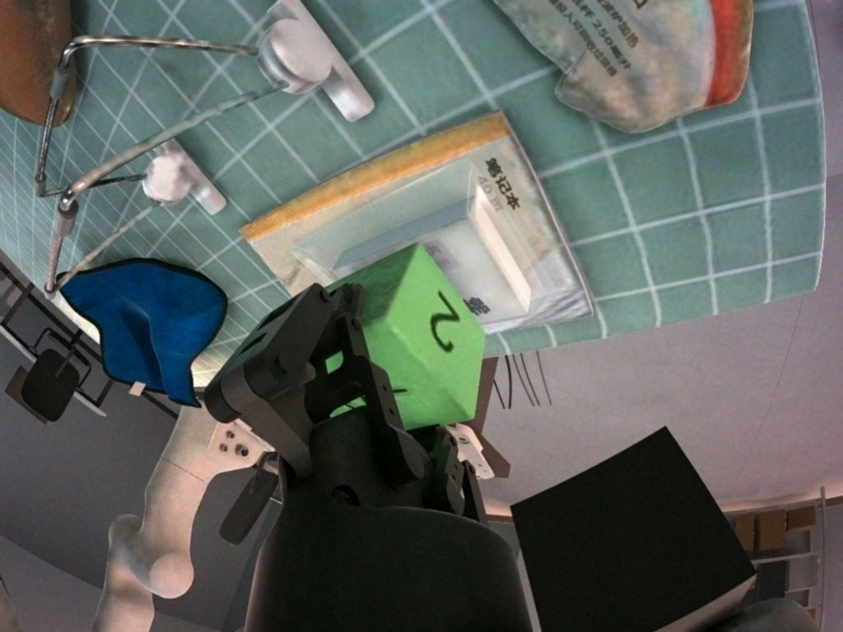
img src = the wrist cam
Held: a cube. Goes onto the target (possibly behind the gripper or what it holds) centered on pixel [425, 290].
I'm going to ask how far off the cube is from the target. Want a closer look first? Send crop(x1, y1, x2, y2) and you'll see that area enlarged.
crop(230, 40, 670, 480)
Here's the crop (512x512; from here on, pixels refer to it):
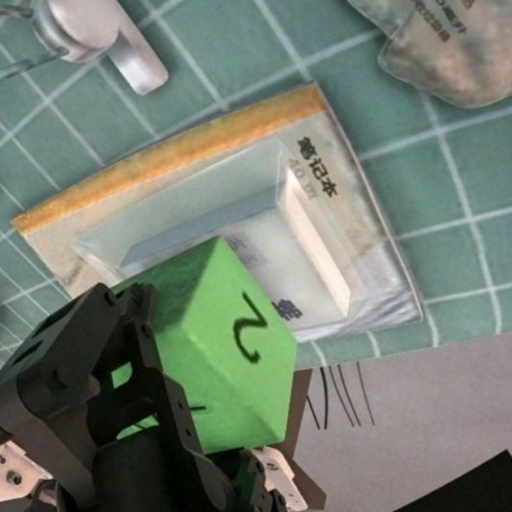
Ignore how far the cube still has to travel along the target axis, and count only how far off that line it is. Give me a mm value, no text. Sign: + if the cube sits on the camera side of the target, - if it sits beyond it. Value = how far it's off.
-6.1
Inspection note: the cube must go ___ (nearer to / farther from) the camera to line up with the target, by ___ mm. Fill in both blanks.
Nearer to, 6.1 mm
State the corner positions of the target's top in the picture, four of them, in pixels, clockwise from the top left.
(106, 267), (279, 195), (361, 320), (194, 353)
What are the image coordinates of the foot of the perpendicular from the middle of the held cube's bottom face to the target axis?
(219, 313)
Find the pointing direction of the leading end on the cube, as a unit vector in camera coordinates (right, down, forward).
[0.20, -0.61, 0.77]
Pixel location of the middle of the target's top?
(227, 291)
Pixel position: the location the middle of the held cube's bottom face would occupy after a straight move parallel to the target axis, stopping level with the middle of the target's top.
(208, 292)
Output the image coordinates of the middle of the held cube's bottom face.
(200, 314)
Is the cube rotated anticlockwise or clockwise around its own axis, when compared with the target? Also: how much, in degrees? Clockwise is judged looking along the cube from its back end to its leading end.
1° clockwise
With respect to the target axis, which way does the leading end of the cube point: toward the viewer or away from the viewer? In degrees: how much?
14° away
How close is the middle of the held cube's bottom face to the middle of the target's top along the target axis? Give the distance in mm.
15.0 mm
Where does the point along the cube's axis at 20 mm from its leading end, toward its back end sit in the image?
(189, 340)
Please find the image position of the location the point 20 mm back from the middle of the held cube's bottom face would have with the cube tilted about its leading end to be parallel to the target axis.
(187, 346)
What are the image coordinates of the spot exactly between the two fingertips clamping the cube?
(181, 359)
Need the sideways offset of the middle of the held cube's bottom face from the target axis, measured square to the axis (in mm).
10.6
